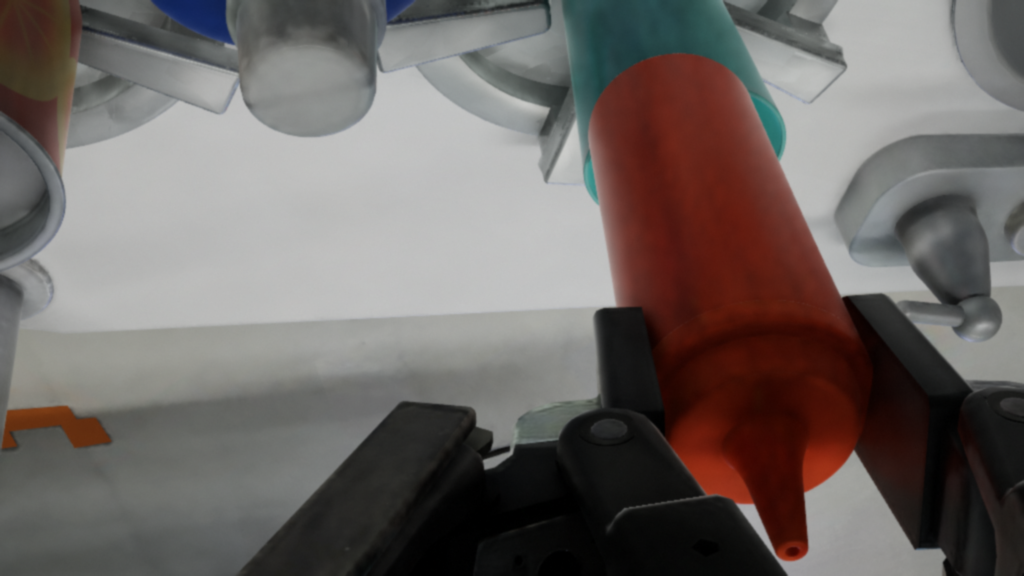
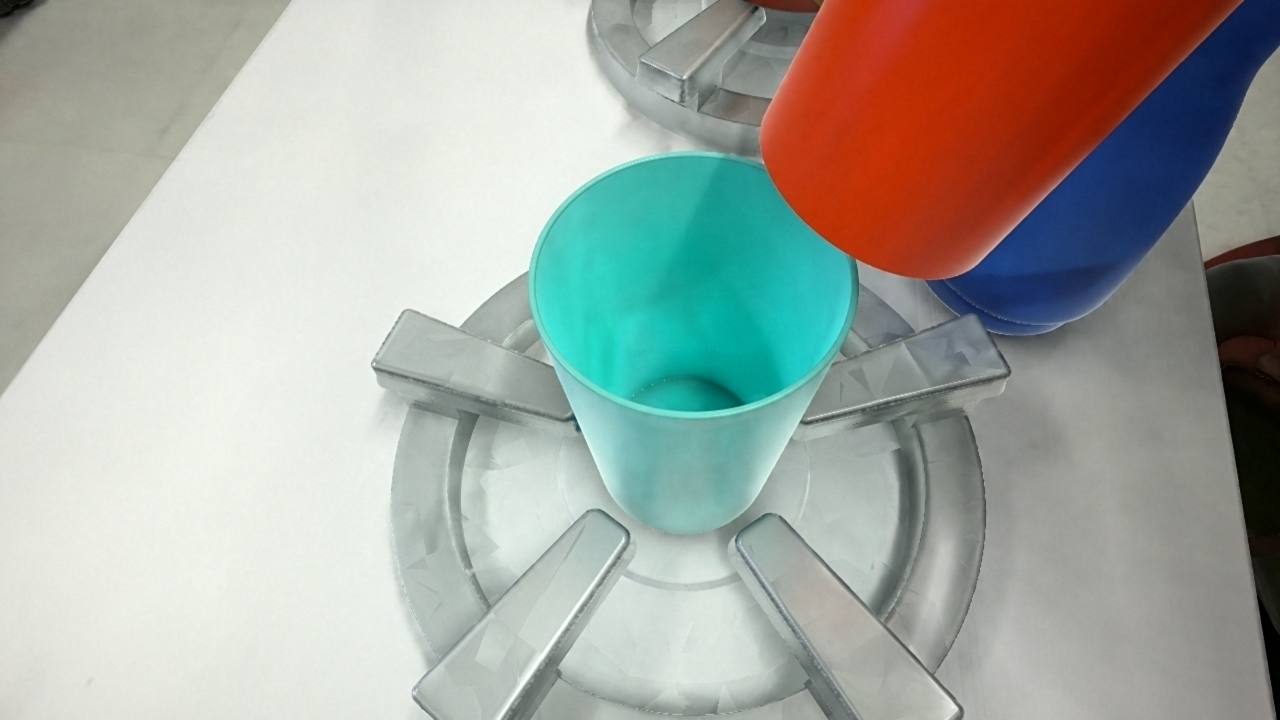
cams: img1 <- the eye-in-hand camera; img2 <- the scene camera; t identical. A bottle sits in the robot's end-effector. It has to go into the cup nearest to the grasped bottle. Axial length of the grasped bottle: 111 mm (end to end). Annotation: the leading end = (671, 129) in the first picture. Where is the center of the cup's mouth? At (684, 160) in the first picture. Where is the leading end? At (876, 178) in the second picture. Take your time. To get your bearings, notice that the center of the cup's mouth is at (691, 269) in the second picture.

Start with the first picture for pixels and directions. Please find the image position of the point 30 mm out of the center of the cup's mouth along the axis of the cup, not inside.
(715, 262)

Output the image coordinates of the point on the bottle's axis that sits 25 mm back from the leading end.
(690, 192)

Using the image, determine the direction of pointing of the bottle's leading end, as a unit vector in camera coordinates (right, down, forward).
[-0.03, -0.59, 0.80]

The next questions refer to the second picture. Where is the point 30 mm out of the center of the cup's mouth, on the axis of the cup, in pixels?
(698, 105)

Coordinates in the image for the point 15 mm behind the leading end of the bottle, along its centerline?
(945, 86)

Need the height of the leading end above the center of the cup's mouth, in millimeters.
12

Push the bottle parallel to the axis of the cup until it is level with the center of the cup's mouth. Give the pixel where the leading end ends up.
(857, 234)

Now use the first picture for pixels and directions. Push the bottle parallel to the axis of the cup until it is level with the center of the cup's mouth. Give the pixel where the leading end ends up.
(659, 90)

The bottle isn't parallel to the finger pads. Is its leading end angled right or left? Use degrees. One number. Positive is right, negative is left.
-1

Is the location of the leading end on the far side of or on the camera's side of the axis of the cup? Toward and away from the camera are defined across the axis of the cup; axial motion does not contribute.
Camera's side

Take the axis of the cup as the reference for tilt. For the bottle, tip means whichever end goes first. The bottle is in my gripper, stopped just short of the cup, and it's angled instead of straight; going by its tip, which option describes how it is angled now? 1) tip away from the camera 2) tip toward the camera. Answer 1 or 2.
1

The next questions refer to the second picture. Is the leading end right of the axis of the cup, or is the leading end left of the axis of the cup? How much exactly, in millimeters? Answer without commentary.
23 mm right

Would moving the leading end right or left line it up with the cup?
Left
